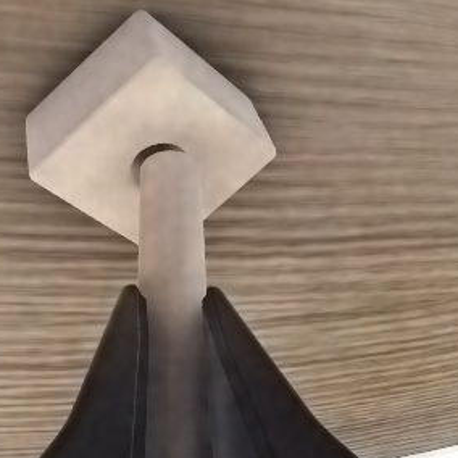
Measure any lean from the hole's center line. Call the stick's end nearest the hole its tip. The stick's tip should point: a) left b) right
a

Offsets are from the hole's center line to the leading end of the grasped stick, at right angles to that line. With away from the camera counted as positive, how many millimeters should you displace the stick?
4.1 mm

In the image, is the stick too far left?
No

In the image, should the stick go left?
Yes

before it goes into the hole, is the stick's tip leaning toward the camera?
yes

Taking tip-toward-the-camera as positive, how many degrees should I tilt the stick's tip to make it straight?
-8.0 degrees
